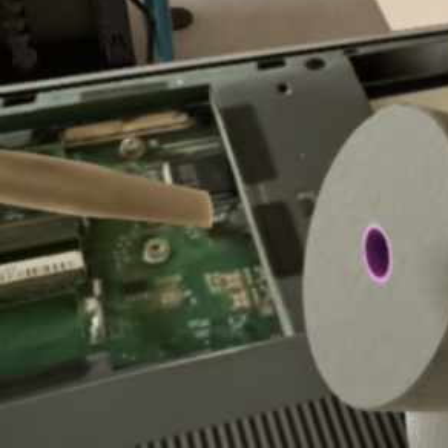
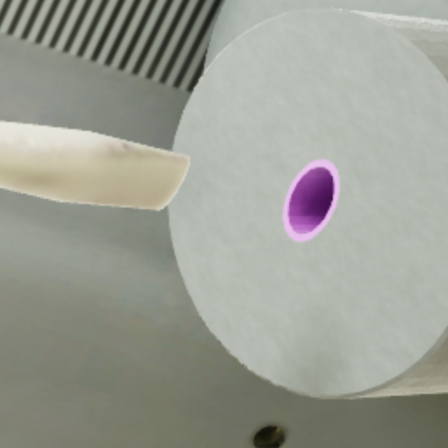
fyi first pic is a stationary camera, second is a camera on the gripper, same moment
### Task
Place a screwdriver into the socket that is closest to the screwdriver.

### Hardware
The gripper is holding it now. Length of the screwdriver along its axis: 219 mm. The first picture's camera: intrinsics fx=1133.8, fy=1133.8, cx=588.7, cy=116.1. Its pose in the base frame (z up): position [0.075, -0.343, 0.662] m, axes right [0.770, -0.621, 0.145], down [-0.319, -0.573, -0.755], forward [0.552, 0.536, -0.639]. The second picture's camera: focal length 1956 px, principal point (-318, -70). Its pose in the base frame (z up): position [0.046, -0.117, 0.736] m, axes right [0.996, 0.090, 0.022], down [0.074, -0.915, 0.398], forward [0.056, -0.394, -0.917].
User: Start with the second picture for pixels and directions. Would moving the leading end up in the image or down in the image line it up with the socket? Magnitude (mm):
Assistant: Down, 2 mm

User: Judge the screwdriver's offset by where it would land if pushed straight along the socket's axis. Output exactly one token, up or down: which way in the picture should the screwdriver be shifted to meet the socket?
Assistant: down

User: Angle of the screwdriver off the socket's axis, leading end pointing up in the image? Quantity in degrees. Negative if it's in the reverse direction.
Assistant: -4.7

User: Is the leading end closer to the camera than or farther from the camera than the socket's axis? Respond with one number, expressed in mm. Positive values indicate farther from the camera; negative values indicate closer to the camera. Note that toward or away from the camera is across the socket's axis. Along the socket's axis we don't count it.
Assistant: -3
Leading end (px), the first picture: (209, 209)
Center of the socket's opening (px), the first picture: (377, 252)
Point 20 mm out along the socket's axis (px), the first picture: (259, 238)
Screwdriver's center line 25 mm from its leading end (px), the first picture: (22, 179)
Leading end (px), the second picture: (174, 183)
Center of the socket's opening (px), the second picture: (310, 200)
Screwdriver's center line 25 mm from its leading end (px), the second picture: (18, 159)
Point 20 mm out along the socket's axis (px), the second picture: (200, 197)
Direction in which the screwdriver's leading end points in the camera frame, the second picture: [0.82, 0.17, 0.54]
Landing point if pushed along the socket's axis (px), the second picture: (330, 187)
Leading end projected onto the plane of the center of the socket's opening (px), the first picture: (375, 232)

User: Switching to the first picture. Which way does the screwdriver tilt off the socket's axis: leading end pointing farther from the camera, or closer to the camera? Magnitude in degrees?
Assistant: Closer, 4.6°

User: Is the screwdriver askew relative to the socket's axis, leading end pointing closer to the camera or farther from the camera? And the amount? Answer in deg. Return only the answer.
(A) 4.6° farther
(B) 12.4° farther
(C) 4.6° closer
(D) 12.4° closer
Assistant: C

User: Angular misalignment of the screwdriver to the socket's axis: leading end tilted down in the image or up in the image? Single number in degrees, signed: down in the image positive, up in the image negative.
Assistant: 1.1

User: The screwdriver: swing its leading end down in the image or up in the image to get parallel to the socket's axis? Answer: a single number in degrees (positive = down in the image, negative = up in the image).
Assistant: -1.1
